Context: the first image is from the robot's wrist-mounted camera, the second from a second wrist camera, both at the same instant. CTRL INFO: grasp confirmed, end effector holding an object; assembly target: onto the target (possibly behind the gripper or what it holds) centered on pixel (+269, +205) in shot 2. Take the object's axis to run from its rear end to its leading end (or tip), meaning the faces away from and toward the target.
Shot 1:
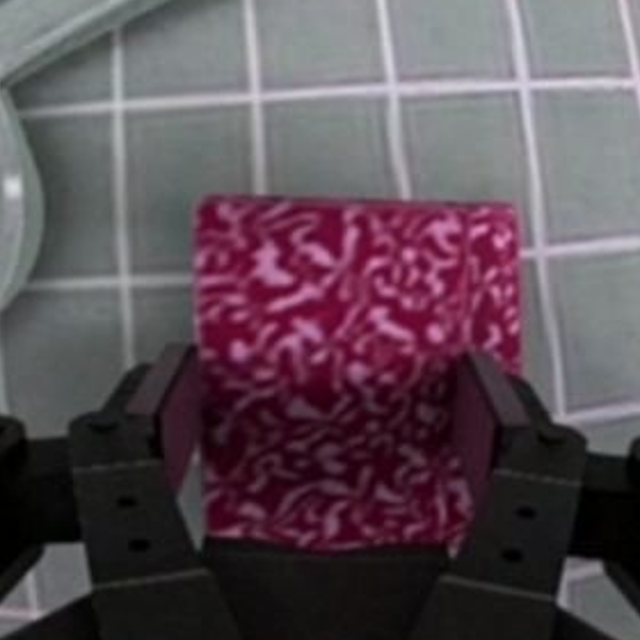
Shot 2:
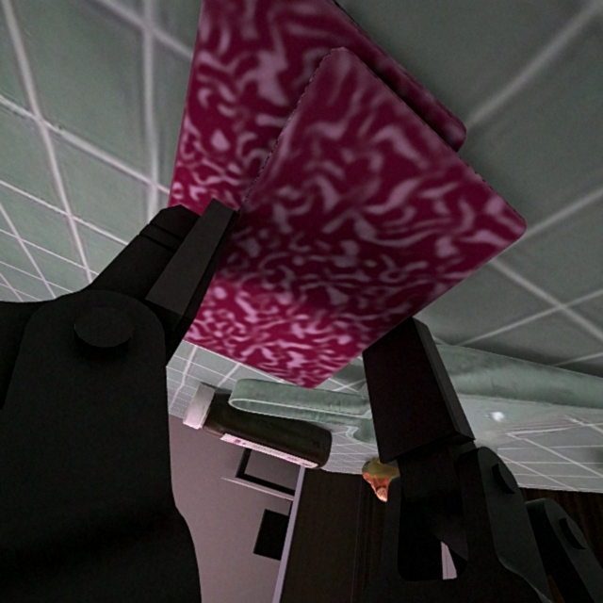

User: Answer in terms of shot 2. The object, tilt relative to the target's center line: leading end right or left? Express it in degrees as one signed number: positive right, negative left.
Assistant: -7.8

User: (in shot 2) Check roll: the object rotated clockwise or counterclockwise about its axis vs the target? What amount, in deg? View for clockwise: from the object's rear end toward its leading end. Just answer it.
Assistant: clockwise, 1.4 deg

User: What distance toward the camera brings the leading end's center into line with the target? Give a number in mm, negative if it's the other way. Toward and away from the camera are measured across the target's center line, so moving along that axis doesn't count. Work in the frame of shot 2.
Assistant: 5.6

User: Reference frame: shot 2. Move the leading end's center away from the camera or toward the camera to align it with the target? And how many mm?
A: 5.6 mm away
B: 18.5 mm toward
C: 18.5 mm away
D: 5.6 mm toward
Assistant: D

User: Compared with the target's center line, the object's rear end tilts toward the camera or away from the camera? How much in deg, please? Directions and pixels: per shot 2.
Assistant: toward, 14.9 deg
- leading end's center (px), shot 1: (328,397)
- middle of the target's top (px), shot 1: (413,386)
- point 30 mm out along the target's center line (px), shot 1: (440,404)
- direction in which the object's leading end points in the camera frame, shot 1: [0.01, -0.14, 0.99]
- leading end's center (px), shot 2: (316,287)
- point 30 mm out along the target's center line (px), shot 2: (229,279)
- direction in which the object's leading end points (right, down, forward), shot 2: [0.04, -0.67, 0.74]
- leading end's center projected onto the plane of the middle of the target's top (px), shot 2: (328,245)
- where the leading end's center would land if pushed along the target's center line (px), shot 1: (323,386)

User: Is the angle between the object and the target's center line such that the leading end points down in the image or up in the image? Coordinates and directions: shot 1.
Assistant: up

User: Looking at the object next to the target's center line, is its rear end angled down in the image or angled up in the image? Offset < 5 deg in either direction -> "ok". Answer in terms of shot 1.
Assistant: down
